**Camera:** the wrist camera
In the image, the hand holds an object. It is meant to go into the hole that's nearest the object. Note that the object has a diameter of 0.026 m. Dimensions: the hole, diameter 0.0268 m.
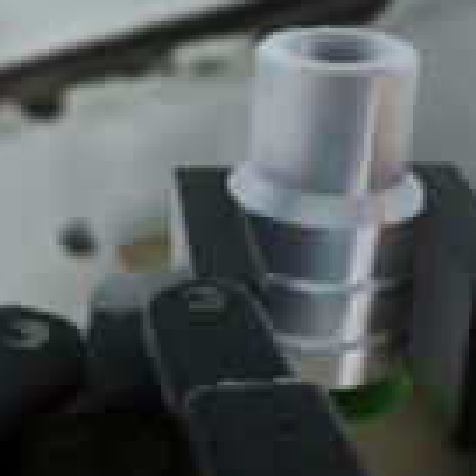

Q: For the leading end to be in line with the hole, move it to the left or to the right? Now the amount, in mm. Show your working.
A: Leading end at [312, 343], hole at [308, 368]
Gap along the axis ≈ 2.5 mm
Pushed straight in, it lands at [311, 359]
Its miss has a component of 2.6 px to the right
Scale that way ≈ 7.38 px/mm
Offset = 2.6 / 7.38 = 0.4 mm
Answer: Left, 0.4 mm

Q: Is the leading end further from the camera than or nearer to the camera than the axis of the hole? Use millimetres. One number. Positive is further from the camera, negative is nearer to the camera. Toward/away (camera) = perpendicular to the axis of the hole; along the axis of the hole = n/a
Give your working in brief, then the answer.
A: Leading end at [312, 343], hole at [308, 368]
Gap along the axis ≈ 2.5 mm
Pushed straight in, it lands at [311, 359]
Its miss has a component of 10.2 px further from the camera
Scale that way ≈ 3.66 px/mm
Offset = 10.2 / 3.66 = 2.8 mm
Answer: 2.8

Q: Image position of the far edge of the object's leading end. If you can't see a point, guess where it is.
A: [315, 300]

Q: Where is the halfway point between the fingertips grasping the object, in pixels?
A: [308, 228]

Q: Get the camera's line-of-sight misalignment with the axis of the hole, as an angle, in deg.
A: 60 degrees

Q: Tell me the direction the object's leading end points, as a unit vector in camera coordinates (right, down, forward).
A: [0.00, 0.92, 0.40]

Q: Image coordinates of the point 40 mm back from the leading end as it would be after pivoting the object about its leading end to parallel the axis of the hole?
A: [333, 63]
